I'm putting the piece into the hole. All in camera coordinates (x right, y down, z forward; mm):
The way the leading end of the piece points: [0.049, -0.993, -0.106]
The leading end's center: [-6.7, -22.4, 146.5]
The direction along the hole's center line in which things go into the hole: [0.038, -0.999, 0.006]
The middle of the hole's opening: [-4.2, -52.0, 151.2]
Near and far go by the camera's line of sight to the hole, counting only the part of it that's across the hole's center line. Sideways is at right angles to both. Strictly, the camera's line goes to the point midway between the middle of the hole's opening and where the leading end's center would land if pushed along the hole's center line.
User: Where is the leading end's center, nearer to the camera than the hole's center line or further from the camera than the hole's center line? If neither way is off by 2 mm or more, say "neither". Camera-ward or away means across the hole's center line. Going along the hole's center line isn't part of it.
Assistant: nearer
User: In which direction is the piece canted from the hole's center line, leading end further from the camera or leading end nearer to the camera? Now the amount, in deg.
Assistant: 6° nearer
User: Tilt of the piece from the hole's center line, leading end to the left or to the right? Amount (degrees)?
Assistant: 0°
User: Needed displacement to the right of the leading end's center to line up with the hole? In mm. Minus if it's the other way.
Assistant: 1.6
